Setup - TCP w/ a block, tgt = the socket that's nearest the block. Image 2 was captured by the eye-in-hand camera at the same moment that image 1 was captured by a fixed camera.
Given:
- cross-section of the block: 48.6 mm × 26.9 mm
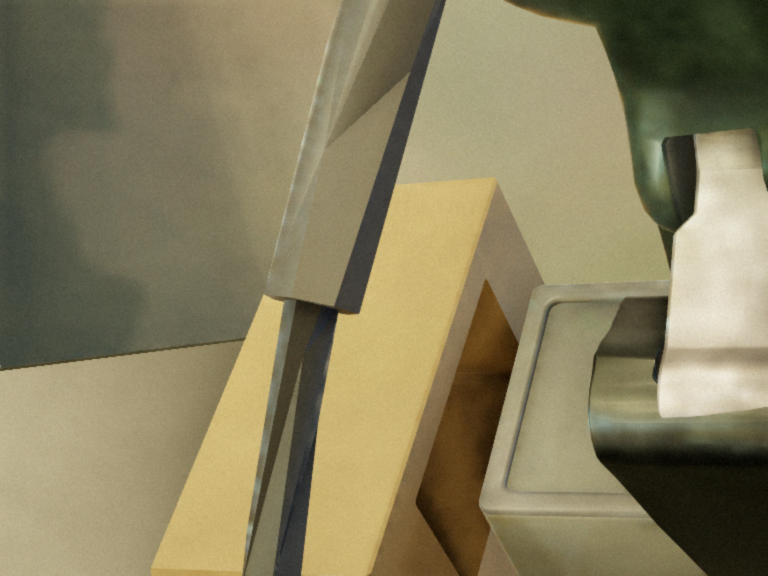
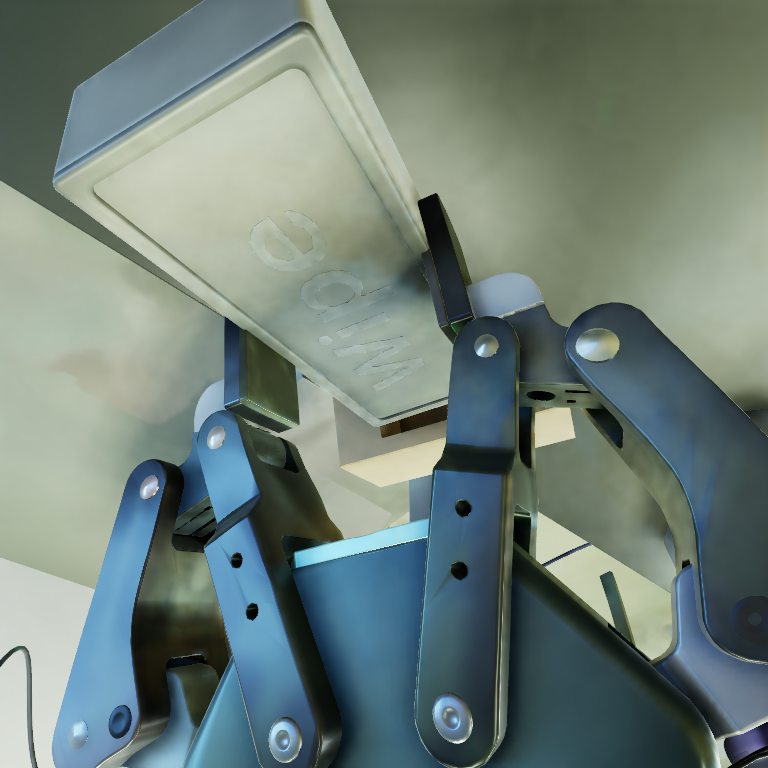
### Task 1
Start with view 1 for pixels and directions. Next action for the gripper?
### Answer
It's lined up and straight, so guide it straight in.
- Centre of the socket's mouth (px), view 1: (478, 433)
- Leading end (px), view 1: (528, 435)
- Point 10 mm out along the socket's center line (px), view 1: (530, 433)
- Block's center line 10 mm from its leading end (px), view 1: (581, 435)
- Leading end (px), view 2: (428, 376)
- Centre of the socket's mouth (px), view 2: (435, 386)
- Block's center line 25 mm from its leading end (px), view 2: (403, 346)
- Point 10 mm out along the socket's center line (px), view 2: (427, 377)
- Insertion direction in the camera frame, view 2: [0.38, 0.37, 0.85]
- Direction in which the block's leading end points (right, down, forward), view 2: [0.40, 0.38, 0.83]
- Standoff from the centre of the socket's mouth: 9.4 mm
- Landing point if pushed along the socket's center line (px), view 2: (435, 385)
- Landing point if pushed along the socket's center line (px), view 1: (479, 435)
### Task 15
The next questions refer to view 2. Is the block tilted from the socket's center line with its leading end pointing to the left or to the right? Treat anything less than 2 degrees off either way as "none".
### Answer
none
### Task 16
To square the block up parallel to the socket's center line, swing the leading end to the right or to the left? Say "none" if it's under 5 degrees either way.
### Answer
none
